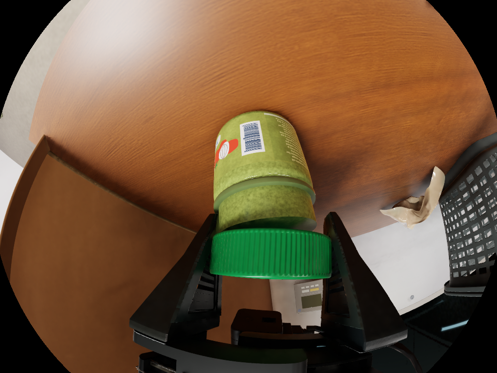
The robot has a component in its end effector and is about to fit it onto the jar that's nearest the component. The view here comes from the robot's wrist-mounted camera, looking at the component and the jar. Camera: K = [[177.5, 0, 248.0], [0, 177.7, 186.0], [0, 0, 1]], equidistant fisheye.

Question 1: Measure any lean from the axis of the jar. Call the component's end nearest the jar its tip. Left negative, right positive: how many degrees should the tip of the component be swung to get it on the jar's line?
-9°
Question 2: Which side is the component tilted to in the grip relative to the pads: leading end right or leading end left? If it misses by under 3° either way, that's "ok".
ok
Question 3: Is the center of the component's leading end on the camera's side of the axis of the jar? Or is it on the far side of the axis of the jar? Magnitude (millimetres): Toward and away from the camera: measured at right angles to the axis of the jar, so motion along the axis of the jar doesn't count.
Hard to tell from this view: somewhere between 8.0 mm to the camera's side and 3.0 mm to the far side. A closer look or another angle would help.
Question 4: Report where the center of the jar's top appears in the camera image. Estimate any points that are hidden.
[268, 234]
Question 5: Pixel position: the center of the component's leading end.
[271, 244]
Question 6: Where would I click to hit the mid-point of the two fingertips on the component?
[272, 216]
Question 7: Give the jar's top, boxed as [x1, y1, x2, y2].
[218, 216, 317, 245]
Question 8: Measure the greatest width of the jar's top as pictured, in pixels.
100 px
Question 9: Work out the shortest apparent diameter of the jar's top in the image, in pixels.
27 px
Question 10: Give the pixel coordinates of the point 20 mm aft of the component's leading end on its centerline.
[270, 278]
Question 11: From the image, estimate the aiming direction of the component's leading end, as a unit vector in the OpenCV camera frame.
[0.08, -0.87, 0.49]
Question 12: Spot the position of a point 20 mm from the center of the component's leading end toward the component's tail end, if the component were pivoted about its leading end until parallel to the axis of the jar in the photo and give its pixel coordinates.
[275, 278]
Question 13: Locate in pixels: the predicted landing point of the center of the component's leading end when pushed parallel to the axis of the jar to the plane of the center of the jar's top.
[270, 232]
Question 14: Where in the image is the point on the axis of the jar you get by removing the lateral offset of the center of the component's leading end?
[269, 246]
